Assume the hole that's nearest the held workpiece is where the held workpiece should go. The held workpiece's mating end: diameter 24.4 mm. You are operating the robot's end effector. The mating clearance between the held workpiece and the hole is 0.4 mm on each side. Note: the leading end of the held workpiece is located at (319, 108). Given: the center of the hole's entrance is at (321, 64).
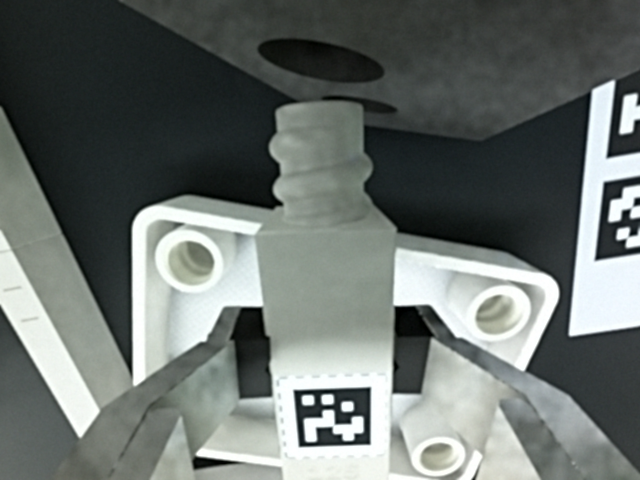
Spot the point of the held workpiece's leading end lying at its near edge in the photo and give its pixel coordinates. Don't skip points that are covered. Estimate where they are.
(320, 100)
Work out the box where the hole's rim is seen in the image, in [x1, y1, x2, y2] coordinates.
[257, 38, 384, 83]
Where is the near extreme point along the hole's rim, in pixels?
(324, 41)
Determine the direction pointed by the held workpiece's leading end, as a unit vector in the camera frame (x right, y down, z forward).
[-0.05, -0.96, -0.29]
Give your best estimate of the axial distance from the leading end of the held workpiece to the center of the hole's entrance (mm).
7
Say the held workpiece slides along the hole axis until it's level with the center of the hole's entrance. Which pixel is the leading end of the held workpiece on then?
(324, 75)
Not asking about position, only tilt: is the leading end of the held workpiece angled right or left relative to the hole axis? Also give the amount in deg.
12° left
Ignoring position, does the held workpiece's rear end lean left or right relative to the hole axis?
right
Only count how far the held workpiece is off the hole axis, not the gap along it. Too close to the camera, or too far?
Too far.
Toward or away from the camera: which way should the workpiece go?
Toward the camera
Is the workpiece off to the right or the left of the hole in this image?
The right
